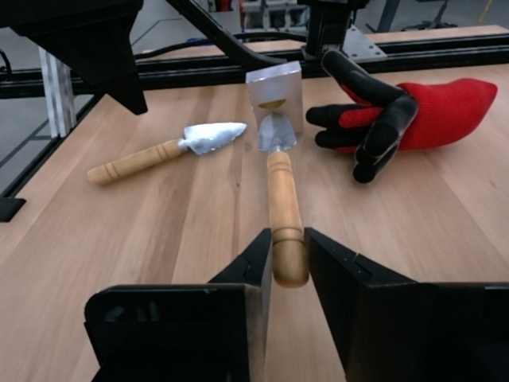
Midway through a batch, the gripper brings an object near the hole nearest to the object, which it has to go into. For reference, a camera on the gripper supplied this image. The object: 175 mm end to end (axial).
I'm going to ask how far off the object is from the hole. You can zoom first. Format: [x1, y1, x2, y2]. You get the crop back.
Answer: [210, 70, 310, 170]
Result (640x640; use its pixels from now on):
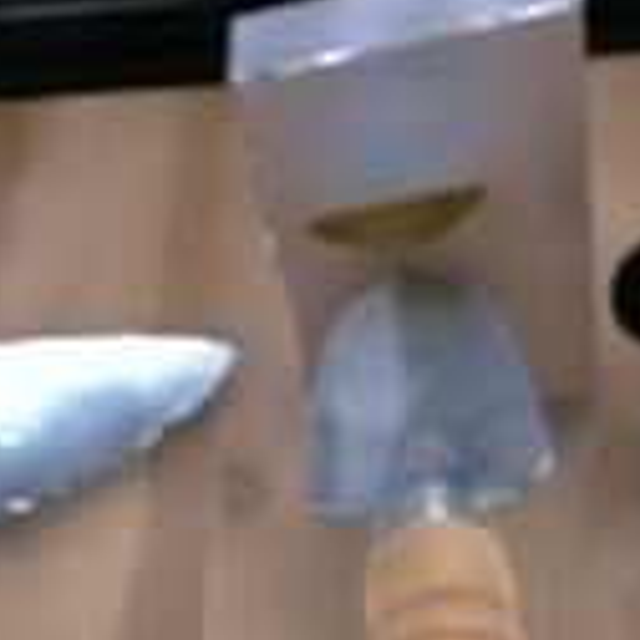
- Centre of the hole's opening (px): [398, 226]
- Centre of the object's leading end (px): [403, 267]
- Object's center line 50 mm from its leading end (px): [421, 435]
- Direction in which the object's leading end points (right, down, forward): [0.01, -0.72, 0.69]
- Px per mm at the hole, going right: 6.3
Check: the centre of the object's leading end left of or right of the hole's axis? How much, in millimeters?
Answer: 0 mm
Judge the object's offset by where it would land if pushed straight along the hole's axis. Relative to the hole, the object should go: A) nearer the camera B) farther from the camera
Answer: A
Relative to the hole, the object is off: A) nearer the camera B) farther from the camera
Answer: B
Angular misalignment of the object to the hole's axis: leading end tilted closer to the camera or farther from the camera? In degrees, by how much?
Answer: Farther, 6°
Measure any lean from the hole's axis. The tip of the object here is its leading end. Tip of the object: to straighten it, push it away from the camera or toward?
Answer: Toward
